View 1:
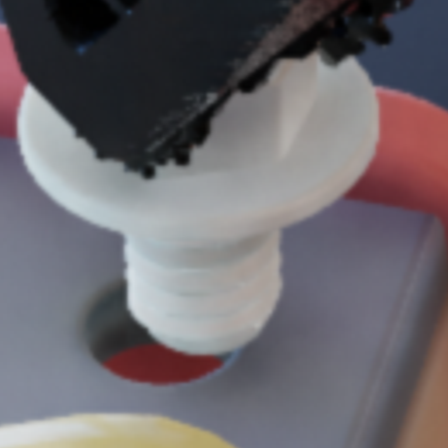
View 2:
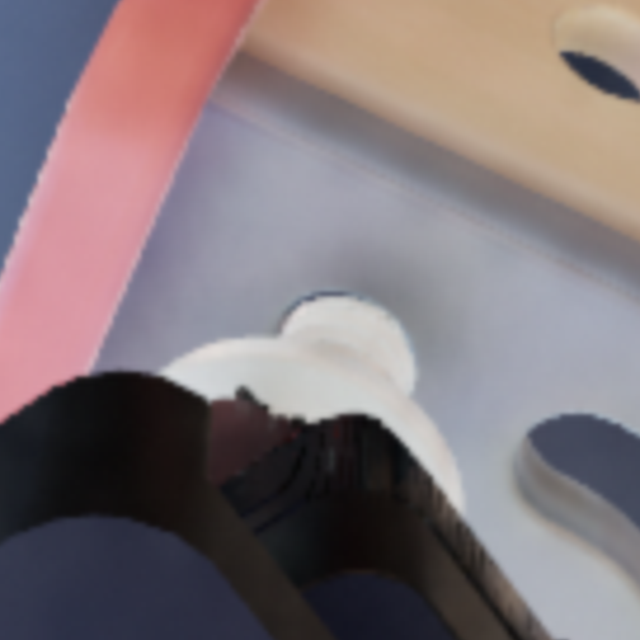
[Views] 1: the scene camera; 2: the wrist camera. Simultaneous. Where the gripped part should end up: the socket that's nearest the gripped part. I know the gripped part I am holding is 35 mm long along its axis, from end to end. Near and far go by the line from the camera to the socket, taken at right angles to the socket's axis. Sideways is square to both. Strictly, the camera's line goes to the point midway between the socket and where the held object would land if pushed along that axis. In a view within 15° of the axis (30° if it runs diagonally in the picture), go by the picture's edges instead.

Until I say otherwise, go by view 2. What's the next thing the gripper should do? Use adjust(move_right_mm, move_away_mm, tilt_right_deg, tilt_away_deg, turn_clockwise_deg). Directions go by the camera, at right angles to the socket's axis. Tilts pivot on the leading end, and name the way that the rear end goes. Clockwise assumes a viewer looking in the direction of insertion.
adjust(-0.4, 4.6, 1, -1, 0)
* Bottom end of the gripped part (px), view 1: (205, 311)
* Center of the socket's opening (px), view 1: (162, 329)
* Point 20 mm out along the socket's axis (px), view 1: (157, 175)
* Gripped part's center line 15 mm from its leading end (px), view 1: (201, 193)
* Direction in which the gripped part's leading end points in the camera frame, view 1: [0.09, 0.80, 0.59]
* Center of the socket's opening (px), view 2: (340, 354)
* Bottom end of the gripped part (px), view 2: (349, 343)
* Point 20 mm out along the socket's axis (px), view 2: (292, 468)
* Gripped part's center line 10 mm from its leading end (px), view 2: (324, 399)
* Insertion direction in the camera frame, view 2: [0.19, -0.39, 0.90]
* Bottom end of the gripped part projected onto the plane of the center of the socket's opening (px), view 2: (356, 324)
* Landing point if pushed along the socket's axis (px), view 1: (206, 338)
